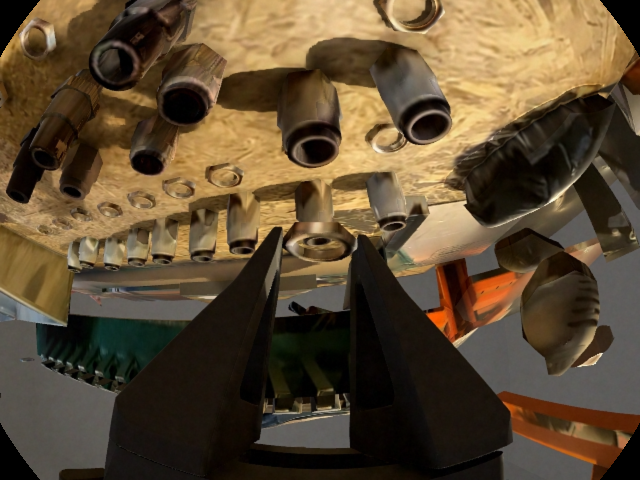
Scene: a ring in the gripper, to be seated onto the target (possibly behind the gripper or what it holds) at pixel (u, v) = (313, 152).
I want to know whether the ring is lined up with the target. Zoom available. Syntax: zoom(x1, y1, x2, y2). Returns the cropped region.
zoom(250, 110, 420, 280)
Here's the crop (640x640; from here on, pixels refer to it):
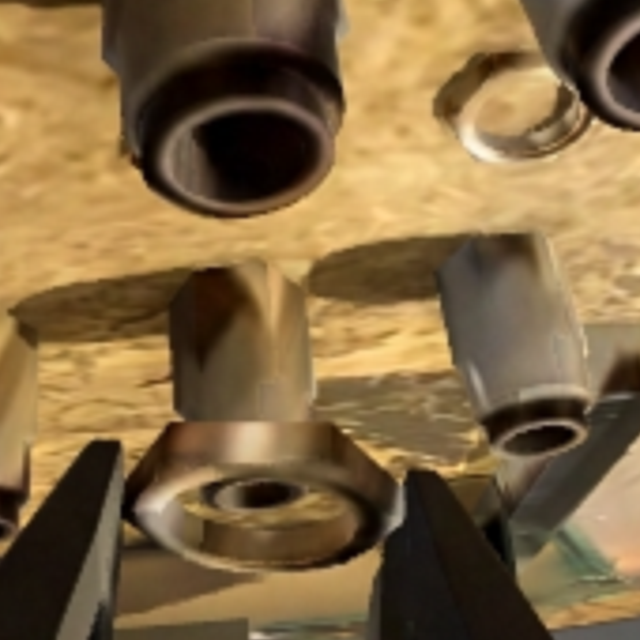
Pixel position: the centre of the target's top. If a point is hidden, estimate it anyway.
[238, 161]
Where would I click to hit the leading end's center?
[261, 488]
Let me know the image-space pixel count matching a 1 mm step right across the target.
9.3
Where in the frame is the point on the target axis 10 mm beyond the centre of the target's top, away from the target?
[246, 234]
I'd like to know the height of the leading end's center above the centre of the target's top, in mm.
34 mm
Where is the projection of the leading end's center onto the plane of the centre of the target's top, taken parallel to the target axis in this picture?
[234, 212]
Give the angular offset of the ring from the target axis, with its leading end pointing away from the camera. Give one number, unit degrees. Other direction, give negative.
8
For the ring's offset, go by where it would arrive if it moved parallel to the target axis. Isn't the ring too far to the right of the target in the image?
No
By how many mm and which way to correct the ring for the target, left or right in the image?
1 mm right
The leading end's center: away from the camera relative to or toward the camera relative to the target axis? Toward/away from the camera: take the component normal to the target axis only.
Away
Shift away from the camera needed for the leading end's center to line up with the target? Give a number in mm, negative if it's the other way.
-9
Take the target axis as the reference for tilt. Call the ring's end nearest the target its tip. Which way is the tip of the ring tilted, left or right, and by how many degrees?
Right, 8 degrees
